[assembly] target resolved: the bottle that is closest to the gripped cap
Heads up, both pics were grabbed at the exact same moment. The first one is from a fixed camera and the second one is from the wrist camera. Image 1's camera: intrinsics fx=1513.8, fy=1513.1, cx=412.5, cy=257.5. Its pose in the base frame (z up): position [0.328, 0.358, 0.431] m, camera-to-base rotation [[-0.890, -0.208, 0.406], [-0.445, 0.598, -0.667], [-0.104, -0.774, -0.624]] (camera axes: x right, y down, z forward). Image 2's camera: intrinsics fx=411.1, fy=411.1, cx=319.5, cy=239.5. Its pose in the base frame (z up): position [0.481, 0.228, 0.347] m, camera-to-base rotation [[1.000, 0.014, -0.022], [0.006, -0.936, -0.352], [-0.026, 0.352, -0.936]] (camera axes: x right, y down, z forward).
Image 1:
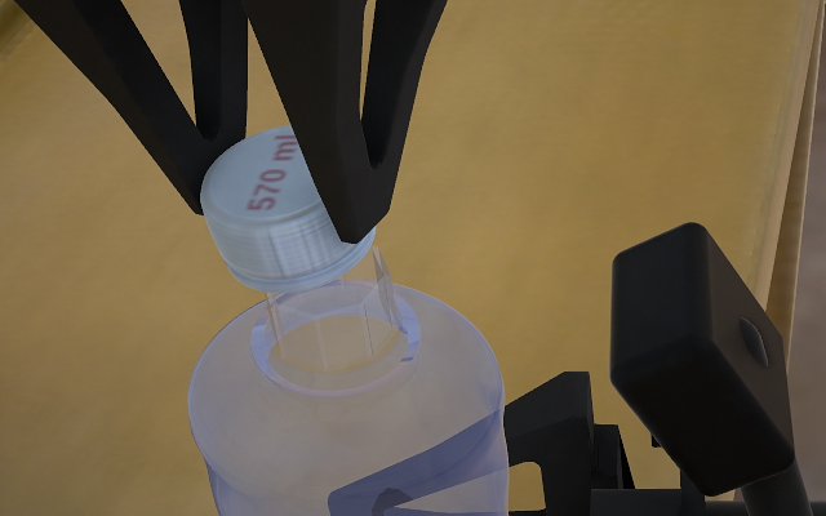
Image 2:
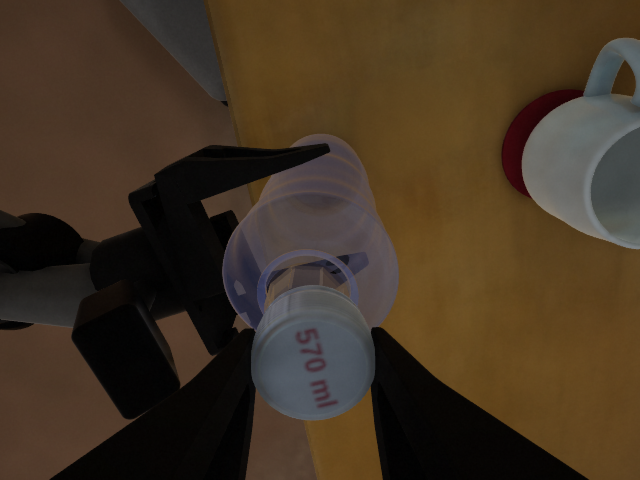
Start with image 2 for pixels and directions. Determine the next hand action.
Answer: Tilt the gripped cap's back end 3 deg to the left and 5 deg away from the viewer, pivoting on its leading end. Shift the gripped cap 3 mm to the left and 2 mm away from the viewer. Then push it straight on.
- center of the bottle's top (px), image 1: (325, 275)
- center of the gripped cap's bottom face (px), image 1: (300, 240)
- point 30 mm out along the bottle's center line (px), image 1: (304, 159)
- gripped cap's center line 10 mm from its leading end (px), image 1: (288, 204)
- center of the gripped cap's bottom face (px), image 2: (312, 334)
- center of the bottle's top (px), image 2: (304, 321)
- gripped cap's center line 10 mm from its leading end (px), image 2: (313, 351)
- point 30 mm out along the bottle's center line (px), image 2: (296, 384)
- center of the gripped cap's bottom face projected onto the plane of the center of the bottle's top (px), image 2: (313, 316)
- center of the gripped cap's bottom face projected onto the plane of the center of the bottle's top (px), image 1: (307, 277)
